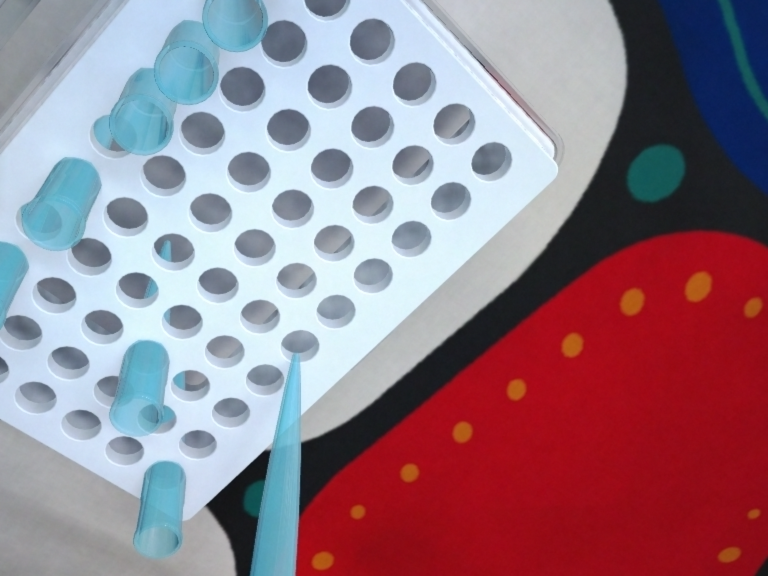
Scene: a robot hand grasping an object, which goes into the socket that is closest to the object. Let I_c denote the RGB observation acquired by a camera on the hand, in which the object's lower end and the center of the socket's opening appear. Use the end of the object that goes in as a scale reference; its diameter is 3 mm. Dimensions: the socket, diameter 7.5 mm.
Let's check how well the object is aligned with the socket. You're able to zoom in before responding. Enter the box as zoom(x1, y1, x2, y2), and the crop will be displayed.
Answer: zoom(190, 290, 390, 490)
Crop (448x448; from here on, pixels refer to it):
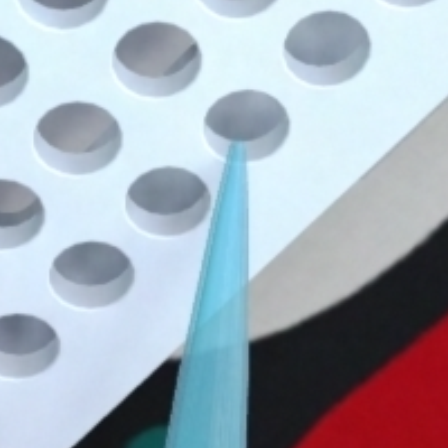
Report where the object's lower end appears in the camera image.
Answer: [238, 146]
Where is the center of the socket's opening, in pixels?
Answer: [245, 127]
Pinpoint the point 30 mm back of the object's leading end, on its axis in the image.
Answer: [208, 419]
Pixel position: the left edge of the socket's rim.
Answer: [203, 132]
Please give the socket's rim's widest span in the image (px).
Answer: 84 px
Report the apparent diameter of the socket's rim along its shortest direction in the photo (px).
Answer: 71 px
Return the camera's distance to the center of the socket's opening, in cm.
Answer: 16.8 cm
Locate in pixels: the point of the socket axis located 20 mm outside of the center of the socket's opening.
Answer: [260, 258]
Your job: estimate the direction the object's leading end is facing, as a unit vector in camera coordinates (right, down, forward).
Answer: [0.00, -0.65, 0.76]
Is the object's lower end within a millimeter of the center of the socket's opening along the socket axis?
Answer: yes
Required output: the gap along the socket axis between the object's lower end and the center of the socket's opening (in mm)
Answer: 0.3 mm
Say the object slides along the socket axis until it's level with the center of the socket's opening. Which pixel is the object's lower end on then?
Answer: [237, 144]
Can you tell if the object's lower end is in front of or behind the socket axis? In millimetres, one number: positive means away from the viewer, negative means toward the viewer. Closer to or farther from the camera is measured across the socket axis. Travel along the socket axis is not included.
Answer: 1.6
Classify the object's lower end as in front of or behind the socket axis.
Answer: behind
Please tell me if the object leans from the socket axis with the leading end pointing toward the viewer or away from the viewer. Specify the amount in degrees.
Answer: toward, 12.1°
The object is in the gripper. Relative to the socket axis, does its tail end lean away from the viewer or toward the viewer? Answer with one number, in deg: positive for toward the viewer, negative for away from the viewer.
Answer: -12.1
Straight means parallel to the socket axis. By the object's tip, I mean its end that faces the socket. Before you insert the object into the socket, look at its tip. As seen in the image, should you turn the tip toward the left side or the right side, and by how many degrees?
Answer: The left side, 8.8 degrees
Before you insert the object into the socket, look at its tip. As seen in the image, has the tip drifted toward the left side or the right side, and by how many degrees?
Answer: The right side, 8.8 degrees
